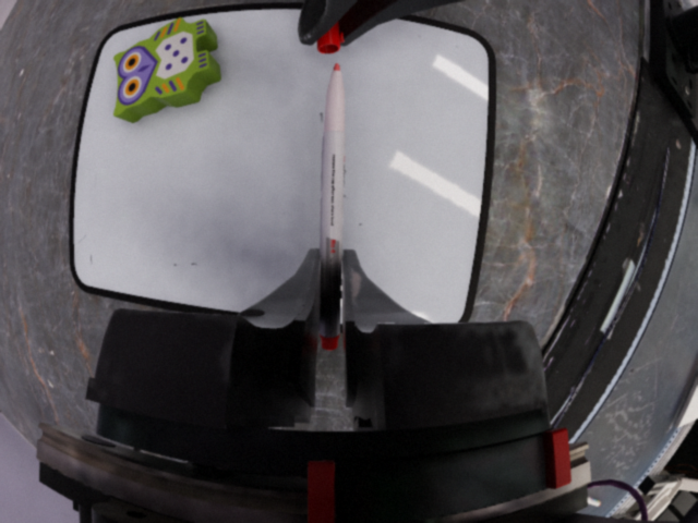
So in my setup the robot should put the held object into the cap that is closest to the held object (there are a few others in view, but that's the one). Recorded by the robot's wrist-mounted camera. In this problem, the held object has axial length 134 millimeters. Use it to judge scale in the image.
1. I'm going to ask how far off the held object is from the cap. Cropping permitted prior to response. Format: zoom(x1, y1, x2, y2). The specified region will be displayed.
zoom(270, 0, 400, 130)
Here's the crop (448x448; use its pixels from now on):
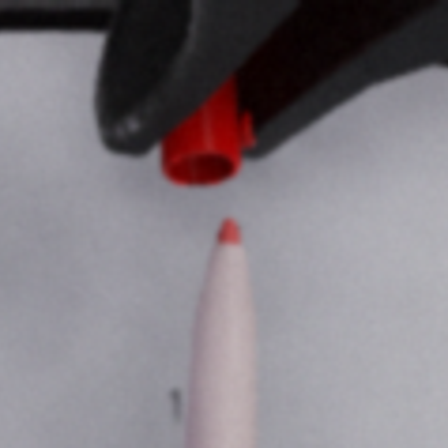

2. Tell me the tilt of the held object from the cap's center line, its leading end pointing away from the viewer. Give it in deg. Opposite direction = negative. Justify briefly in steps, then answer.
If it were straight, the held object would be seen about 64° from end-on
It's seen about 68° from end-on
Its back end leans 68 - 64 = 4° away from the viewer, so its leading end points toward the viewer
Answer: -4

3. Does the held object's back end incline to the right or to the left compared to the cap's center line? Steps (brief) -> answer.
Leading end at (230, 219)
20 mm back along its center line: (224, 362)
If it were straight, that would be at (241, 358)
The difference has a component of 17.4 px to the left
At about 8.07 px/mm, that's 17.4 / 8.07 = 2.2 mm
Its back end leans asin(2.2 / 20) = 6° that way, so its leading end points to the right
Answer: Left

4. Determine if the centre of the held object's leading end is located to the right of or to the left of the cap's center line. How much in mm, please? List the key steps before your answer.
Leading end at (230, 219), cap at (201, 169)
Gap along the axis ≈ 10.2 mm
Pushed straight in, it lands at (224, 154)
Its miss has a component of 24.2 px to the right
Scale that way ≈ 7.64 px/mm
Offset = 24.2 / 7.64 = 3.2 mm
Answer: 3.2 mm right

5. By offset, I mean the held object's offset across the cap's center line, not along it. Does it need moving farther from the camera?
Yes.
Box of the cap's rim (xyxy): [168, 153, 234, 183]
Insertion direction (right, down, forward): [-0.08, -0.98, -0.18]
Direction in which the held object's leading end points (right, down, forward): [0.03, -0.97, -0.25]
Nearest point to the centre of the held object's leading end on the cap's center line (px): (206, 233)
